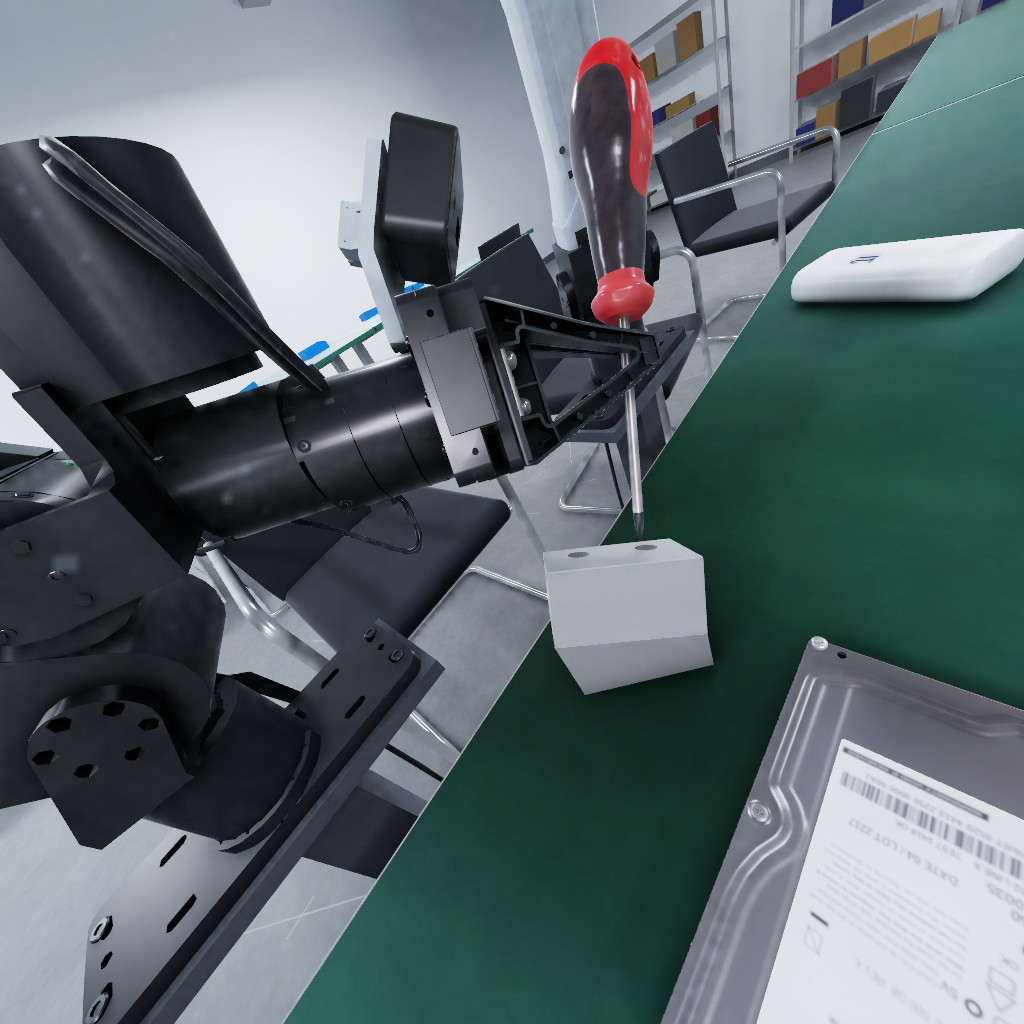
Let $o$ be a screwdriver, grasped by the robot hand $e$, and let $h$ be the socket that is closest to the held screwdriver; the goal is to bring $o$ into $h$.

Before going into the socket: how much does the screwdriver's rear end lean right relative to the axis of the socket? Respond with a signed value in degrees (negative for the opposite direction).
+0.6

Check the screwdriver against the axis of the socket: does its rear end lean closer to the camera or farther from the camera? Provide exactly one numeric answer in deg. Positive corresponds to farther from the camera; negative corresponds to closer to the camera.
+0.9

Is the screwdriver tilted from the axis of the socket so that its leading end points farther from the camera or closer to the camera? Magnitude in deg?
Closer, 0.9 degrees

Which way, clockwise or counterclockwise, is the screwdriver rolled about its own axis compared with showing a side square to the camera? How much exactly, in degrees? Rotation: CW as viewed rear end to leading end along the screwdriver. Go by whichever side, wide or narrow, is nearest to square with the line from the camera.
Hard to tell from this view: probably between 16.0 degrees clockwise and 30.0 degrees counterclockwise. I'd look again from closer, or from another side.

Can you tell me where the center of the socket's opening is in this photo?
(645, 547)

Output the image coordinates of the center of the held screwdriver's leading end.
(640, 540)

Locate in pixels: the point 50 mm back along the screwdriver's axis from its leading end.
(633, 436)

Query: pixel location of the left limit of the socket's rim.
(634, 547)

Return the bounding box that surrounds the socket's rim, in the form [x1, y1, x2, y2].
[634, 544, 657, 550]

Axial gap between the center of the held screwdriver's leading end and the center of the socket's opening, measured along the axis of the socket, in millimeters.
4.4 mm

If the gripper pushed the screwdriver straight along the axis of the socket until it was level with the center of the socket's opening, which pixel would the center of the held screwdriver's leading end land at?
(640, 549)

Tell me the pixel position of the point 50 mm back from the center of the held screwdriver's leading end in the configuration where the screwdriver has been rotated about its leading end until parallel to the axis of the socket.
(632, 436)
